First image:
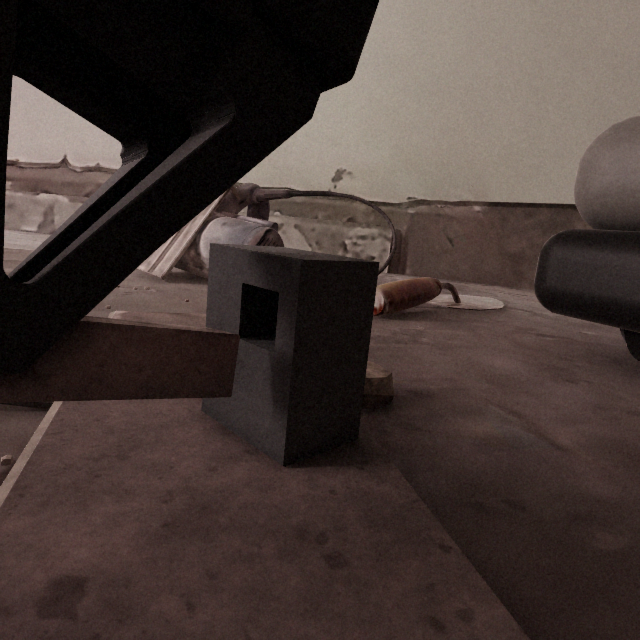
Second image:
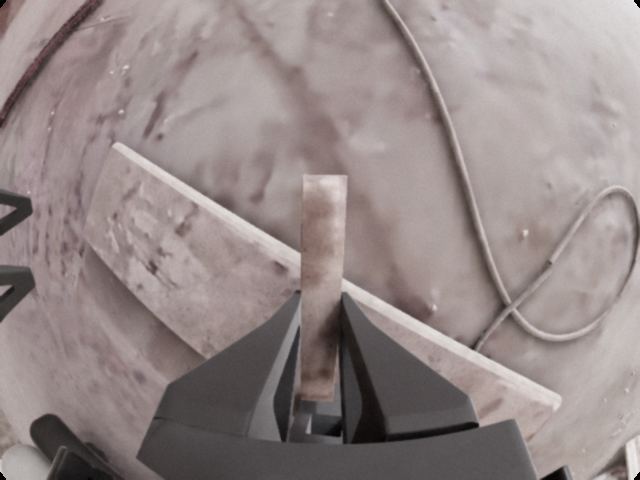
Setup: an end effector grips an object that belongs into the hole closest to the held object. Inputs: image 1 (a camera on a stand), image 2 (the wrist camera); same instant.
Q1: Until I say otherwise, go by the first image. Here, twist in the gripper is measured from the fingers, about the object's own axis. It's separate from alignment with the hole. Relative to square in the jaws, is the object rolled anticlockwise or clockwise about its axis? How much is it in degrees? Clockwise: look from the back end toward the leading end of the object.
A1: 2° clockwise
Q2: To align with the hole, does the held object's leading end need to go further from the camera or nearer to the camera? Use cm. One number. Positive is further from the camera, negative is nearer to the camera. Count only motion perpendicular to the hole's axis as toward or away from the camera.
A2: 0.29
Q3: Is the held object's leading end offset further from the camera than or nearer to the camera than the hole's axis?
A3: Nearer
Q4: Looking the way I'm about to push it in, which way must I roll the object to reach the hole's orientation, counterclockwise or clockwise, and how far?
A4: Clockwise, 6°.
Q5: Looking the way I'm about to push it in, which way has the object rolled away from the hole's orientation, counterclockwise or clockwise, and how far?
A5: Counterclockwise, 6°.
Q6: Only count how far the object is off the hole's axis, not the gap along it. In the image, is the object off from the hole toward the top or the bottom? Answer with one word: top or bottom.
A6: bottom
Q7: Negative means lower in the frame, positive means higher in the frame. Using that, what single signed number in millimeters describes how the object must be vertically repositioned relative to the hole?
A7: +10.8 mm
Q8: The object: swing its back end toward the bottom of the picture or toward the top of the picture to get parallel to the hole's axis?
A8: Down
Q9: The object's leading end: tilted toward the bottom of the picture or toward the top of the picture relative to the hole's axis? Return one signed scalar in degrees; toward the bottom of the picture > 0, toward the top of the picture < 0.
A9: 9
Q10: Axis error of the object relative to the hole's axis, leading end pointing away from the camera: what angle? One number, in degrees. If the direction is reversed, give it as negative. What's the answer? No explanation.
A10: 2
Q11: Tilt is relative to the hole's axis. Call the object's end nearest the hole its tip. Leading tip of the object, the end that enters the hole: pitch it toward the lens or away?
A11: Toward the lens
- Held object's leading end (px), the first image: [220, 360]
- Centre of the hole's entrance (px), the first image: [257, 316]
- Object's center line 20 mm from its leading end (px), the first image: [144, 357]
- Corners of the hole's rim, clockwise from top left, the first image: [242, 282], [279, 292], [274, 353], [238, 338]
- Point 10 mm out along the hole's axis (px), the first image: [227, 318]
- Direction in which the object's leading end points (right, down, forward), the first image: [0.71, 0.10, 0.70]
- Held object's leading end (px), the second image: [317, 391]
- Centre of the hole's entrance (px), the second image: [325, 424]
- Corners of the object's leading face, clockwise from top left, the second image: [303, 380], [333, 382], [332, 402], [300, 400]
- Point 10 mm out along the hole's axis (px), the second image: [326, 411]
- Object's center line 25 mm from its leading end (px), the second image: [319, 354]
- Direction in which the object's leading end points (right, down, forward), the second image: [-0.03, 0.97, 0.23]
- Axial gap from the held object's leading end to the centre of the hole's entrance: 1.54 cm
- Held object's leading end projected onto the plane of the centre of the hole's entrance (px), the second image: [316, 412]
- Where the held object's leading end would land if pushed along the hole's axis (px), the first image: [267, 353]
